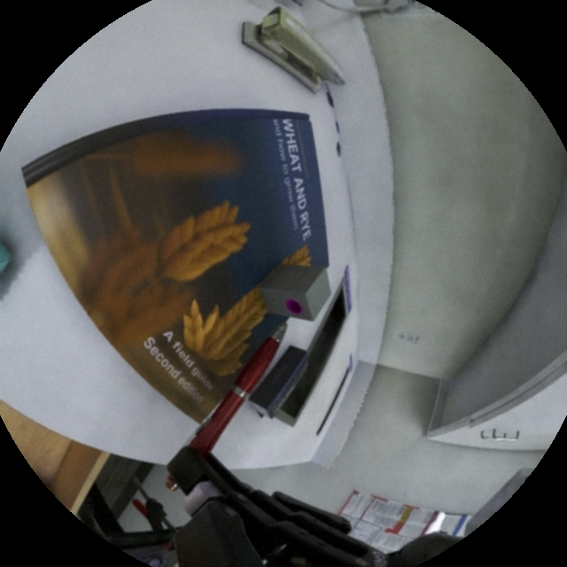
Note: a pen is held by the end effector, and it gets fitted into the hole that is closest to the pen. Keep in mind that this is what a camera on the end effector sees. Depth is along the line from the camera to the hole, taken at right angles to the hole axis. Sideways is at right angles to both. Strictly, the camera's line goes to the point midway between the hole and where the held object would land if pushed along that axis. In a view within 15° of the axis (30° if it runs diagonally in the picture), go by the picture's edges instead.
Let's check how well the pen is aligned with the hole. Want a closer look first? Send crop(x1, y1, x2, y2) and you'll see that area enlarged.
crop(240, 290, 340, 390)
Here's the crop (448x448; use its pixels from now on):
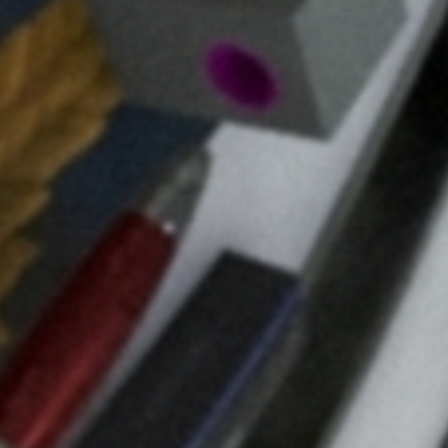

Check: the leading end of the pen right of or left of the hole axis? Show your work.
Leading end at (202, 149), hole at (241, 77)
Gap along the axis ≈ 15.4 mm
Pushed straight in, it lands at (252, 85)
Its miss has a component of 13.4 px right
Scale that way ≈ 6.2 px/mm
Offset = 13.4 / 6.2 = 2.2 mm
Final answer: right

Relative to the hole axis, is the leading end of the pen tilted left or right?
left

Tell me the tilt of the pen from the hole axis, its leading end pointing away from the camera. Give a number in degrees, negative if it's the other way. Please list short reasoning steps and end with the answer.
If it were straight, the pen would be seen about 58° from end-on
It's seen about 66° from end-on
Its back end leans 66 - 58 = 8° away from the camera, so its leading end points toward the camera
Final answer: -8

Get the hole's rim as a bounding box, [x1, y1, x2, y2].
[211, 49, 272, 104]

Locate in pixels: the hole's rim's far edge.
(228, 93)

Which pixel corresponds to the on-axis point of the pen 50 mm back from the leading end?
(17, 428)

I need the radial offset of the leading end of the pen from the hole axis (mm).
2.2 mm
